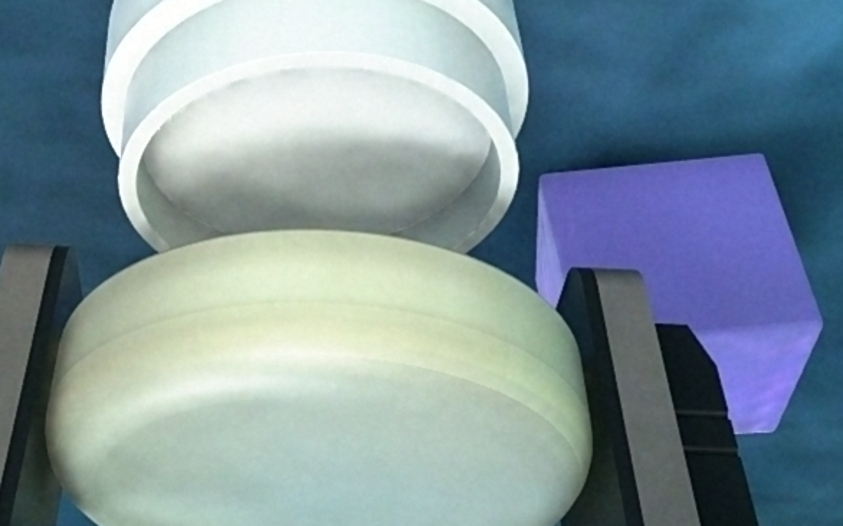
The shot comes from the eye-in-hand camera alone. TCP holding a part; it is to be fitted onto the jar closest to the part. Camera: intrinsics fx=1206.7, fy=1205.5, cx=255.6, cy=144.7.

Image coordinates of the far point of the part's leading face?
[322, 487]

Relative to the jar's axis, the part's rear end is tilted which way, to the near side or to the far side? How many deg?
Near side, 1 degree

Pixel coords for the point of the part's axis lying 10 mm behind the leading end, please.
[314, 464]

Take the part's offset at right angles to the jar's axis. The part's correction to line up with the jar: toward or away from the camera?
Toward

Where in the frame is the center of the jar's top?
[317, 190]

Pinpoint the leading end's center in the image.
[316, 377]

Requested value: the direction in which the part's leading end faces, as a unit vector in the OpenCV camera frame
[0.05, -0.76, 0.64]

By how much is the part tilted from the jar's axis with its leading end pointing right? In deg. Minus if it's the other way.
3

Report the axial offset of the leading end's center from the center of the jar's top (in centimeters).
1.80 cm
